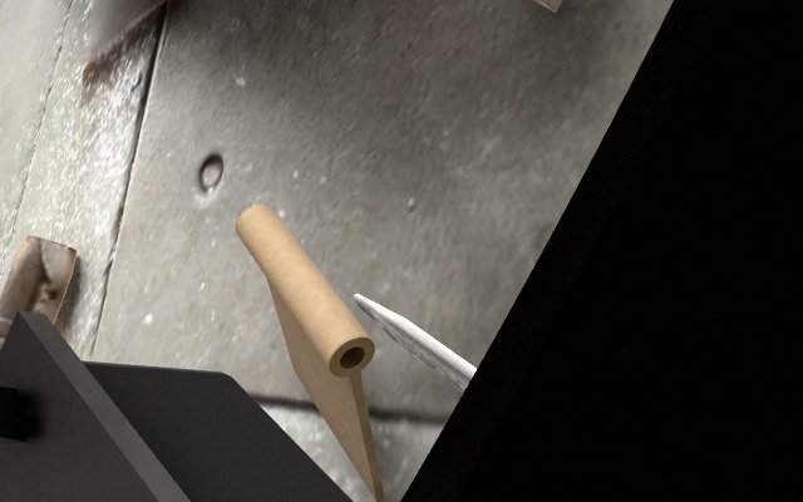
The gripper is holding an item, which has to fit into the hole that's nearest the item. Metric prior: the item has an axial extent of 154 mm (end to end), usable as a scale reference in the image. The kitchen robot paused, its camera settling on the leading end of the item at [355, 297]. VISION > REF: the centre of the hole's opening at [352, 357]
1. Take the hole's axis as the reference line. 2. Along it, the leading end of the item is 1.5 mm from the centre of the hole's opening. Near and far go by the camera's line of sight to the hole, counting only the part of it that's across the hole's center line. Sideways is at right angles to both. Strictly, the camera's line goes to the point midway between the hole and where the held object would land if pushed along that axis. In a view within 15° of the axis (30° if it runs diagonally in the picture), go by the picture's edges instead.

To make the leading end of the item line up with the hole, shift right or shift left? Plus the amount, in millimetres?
8.4 mm left
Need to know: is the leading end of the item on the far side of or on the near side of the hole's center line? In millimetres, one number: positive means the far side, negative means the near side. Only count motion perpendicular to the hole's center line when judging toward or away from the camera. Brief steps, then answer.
Leading end at [355, 297], hole at [352, 357]
Gap along the axis ≈ 1.5 mm
Pushed straight in, it lands at [352, 293]
Its miss has a component of 51.2 px to the near side
Scale that way ≈ 2.92 px/mm
Offset = 51.2 / 2.92 = 17.5 mm
=> -17.5
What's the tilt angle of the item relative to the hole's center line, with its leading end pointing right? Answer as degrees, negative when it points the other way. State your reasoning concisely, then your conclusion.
Leading end at [355, 297]
30 mm back along its center line: [459, 372]
If it were straight, that would be at [429, 392]
The difference has a component of 36.1 px right
At about 5.31 px/mm, that's 36.1 / 5.31 = 6.8 mm
Its tail end leans asin(6.8 / 30) = 13° that way, so its leading end points left
=> -13
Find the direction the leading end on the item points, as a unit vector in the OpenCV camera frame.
[-0.69, -0.44, 0.58]
